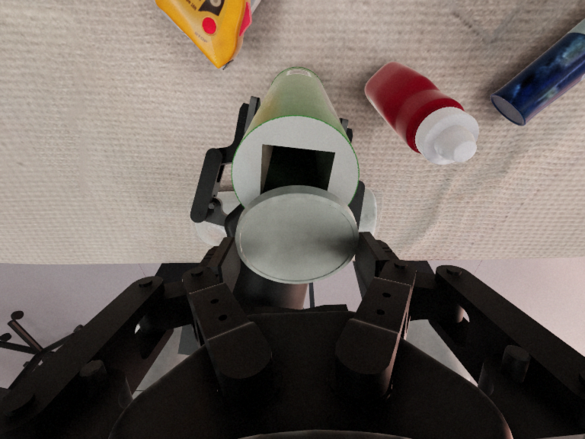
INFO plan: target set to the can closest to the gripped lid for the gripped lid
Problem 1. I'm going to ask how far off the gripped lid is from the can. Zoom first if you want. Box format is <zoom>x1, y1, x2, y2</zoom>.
<zoom>100, 40, 420, 360</zoom>
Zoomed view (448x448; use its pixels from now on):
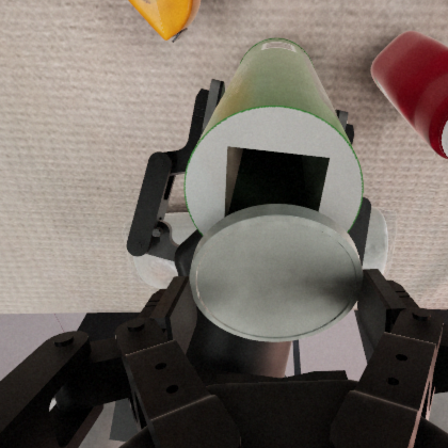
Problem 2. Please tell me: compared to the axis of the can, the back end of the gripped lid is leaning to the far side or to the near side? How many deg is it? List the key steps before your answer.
If it were straight, the gripped lid would be seen about 39° from end-on
It's seen about 42° from end-on
Its back end leans 42 - 39 = 3° to the far side, so its leading end points to the near side
Final answer: far side, 3 degrees
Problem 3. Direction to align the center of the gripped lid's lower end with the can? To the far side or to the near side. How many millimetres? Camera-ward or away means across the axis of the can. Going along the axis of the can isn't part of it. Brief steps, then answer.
Leading end at (275, 274), can at (273, 198)
Gap along the axis ≈ 2.9 mm
Pushed straight on, it lands at (275, 270)
Its miss has a component of 71.3 px to the far side
Scale that way ≈ 2.11 px/mm
Offset = 71.3 / 2.11 = 33.8 mm
Final answer: near side, 33.8 mm
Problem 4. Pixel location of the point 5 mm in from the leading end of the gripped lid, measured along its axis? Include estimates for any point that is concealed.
(276, 282)
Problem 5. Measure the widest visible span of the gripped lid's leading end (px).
167 px
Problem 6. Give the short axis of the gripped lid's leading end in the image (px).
125 px
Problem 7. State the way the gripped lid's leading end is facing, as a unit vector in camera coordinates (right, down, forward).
[0.00, -0.63, 0.78]
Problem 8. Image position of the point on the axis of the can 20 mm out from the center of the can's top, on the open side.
(273, 227)
